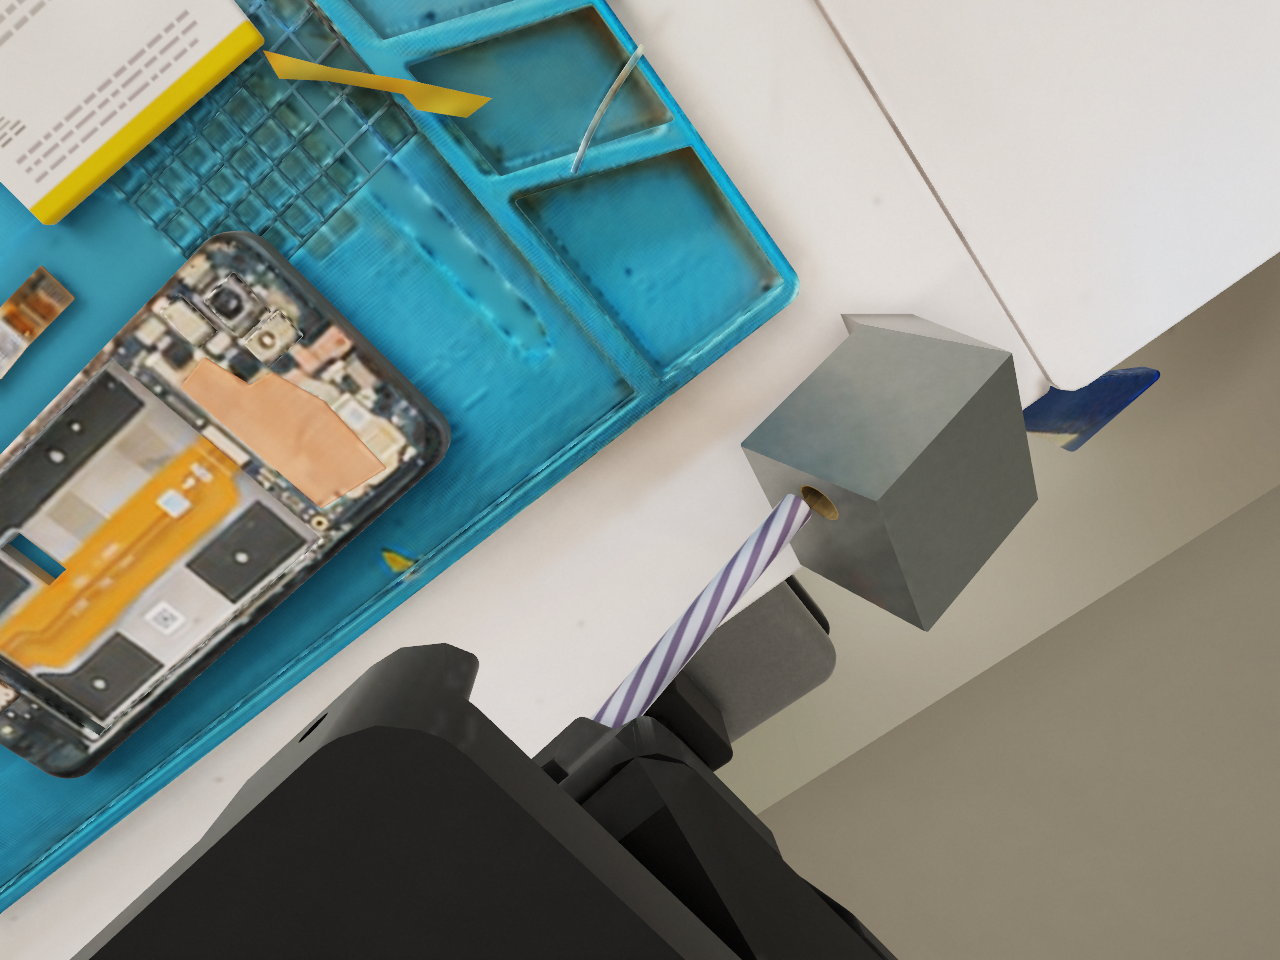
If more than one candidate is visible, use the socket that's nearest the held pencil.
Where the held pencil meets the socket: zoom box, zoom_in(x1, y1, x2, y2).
zoom_in(720, 410, 890, 580)
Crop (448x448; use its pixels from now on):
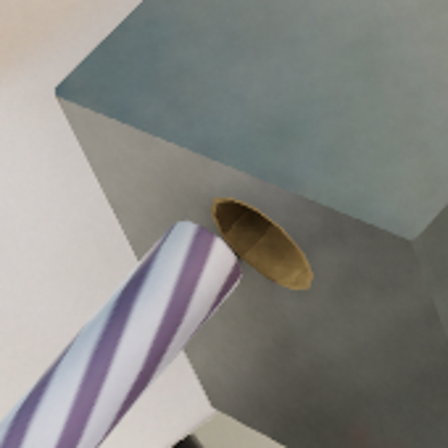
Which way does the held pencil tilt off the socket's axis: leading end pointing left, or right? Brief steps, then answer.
Leading end at (208, 249)
20 mm back along its center line: (65, 416)
If it were straight, that would be at (55, 412)
The difference has a component of 10.3 px right
At about 12.16 px/mm, that's 10.3 / 12.16 = 0.8 mm
Its back end leans asin(0.8 / 20) = 2° that way, so its leading end points left
Answer: left
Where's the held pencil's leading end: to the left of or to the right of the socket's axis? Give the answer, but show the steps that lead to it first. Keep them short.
Leading end at (208, 249), socket at (261, 243)
Gap along the axis ≈ 2.2 mm
Pushed straight in, it lands at (225, 232)
Its miss has a component of 33.9 px left
Scale that way ≈ 11.87 px/mm
Offset = 33.9 / 11.87 = 2.9 mm
Answer: left
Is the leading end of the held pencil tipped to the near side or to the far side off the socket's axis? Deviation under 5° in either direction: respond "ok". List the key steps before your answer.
If it were straight, the held pencil would be seen about 68° from end-on
It's seen about 66° from end-on
Its back end leans 68 - 66 = 2° to the near side, so its leading end points to the far side
Answer: ok
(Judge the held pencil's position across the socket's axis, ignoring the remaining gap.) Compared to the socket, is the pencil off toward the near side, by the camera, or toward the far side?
Toward the far side, 3.4 mm.
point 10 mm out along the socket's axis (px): (184, 325)
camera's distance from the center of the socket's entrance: 17.3 cm
